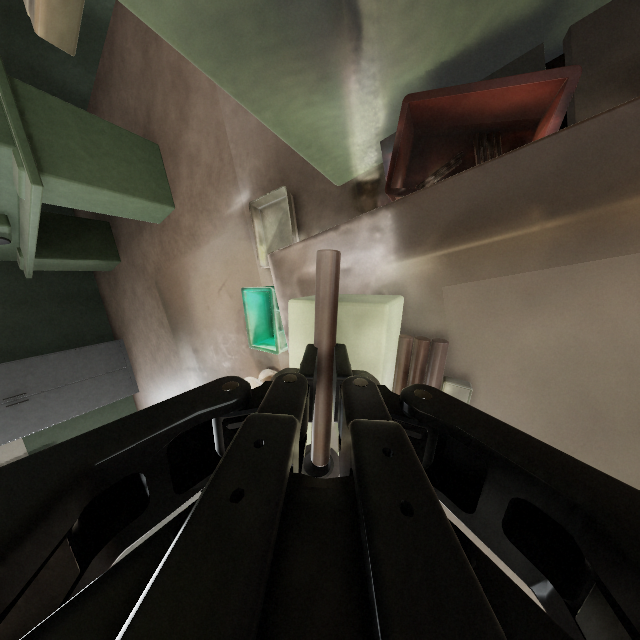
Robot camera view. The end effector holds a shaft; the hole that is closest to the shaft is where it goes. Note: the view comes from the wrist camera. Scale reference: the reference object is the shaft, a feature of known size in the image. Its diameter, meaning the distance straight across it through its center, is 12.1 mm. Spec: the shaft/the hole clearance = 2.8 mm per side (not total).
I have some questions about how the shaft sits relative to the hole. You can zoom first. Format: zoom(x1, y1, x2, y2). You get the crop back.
zoom(260, 390, 370, 500)
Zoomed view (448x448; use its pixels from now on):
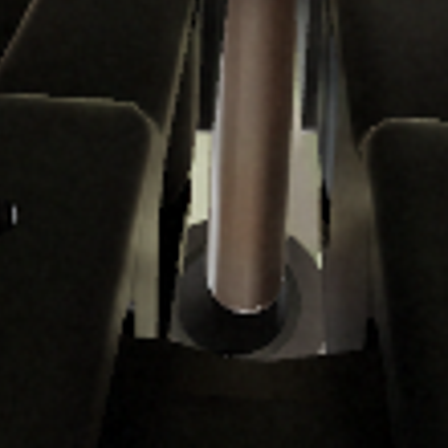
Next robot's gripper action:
It's lined up and straight, so guide it straight in.
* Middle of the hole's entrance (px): [232, 297]
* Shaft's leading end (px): [245, 278]
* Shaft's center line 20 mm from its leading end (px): [249, 169]
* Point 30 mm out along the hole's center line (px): [235, 133]
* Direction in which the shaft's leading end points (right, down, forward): [-0.03, 0.98, 0.22]
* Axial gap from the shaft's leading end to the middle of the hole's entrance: 2.5 mm
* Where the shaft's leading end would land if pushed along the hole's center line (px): [245, 291]
